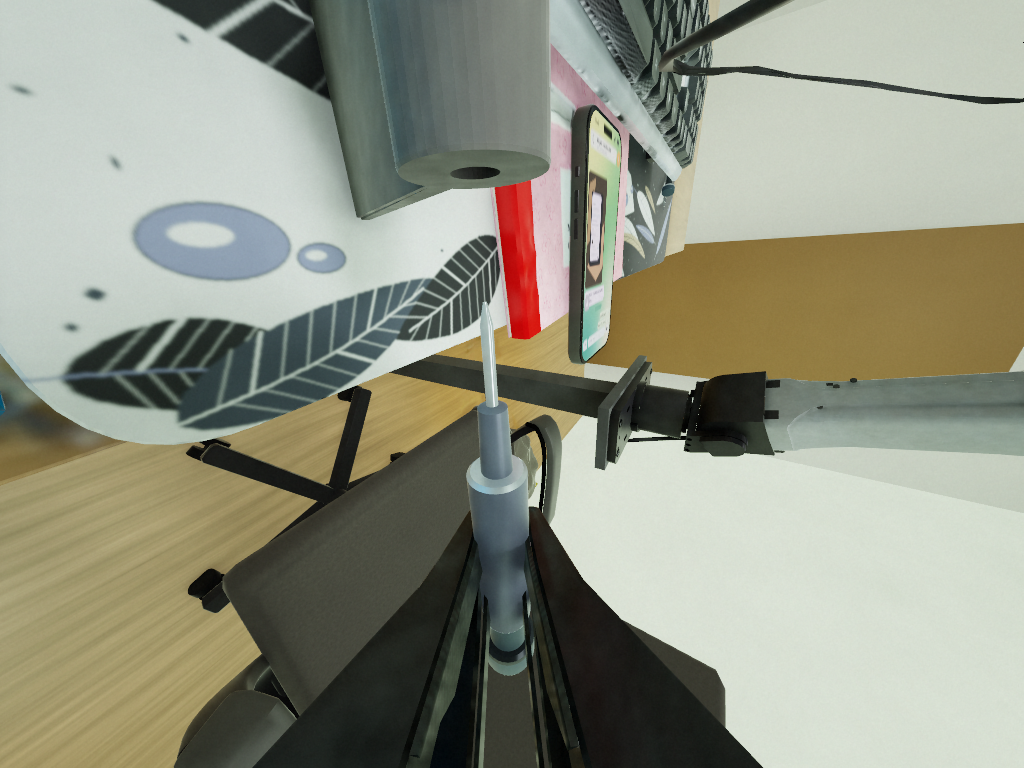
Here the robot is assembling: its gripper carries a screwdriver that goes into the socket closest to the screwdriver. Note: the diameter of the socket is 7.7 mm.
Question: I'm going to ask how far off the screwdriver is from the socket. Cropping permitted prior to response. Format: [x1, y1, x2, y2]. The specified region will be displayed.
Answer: [230, 60, 660, 490]
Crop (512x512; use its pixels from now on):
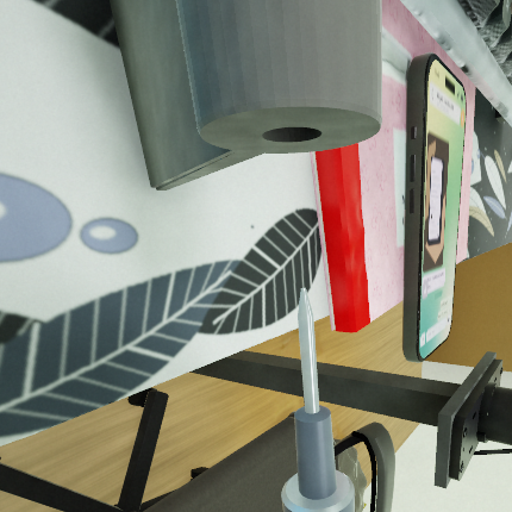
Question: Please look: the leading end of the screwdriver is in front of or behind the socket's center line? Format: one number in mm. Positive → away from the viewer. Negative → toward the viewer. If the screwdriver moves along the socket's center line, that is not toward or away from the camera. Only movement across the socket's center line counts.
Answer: -1.7
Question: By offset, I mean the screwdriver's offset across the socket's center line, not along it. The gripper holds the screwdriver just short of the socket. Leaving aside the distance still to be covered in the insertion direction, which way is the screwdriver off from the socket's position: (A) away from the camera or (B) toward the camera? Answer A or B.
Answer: B
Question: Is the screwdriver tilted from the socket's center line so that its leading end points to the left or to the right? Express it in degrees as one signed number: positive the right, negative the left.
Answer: +1
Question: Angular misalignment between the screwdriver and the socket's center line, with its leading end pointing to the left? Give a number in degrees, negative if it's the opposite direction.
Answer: -1
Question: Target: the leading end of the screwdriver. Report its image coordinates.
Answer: x=303, y=288
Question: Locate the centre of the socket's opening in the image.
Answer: x=292, y=135
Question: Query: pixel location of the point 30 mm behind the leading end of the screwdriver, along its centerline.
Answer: x=315, y=459
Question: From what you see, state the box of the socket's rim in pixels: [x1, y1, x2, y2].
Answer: [261, 126, 321, 142]
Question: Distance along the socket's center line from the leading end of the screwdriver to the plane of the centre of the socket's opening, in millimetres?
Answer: 19.1 mm
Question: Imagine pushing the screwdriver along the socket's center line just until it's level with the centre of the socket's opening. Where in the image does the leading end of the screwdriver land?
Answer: x=289, y=131
